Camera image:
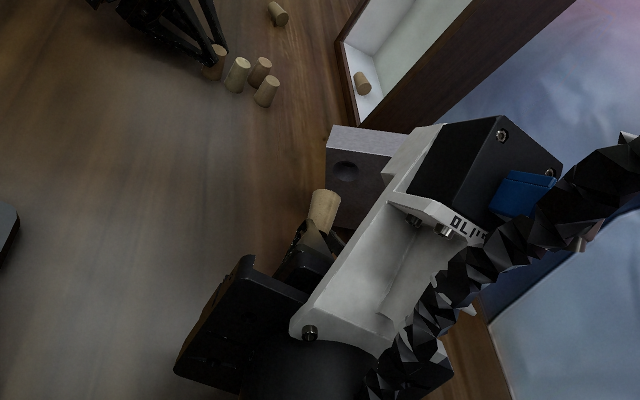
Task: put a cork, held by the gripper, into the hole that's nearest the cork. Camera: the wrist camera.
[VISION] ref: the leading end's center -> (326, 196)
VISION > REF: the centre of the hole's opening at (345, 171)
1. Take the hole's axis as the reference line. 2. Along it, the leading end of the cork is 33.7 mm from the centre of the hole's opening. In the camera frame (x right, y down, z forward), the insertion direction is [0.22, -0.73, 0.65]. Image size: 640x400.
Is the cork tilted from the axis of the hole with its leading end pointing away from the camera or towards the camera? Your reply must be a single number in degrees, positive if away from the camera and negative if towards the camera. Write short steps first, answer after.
If it were straight, the cork would be seen about 48° from end-on
It's seen about 60° from end-on
Its tail end leans 60 - 48 = 12° away from the camera, so its leading end points towards the camera
Answer: -12
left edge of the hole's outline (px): (332, 167)
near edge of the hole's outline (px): (348, 161)
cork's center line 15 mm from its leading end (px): (321, 214)
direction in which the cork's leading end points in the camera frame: [0.25, -0.84, 0.48]
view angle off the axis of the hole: 43°
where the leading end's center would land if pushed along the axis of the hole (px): (335, 166)
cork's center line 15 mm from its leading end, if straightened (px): (322, 212)
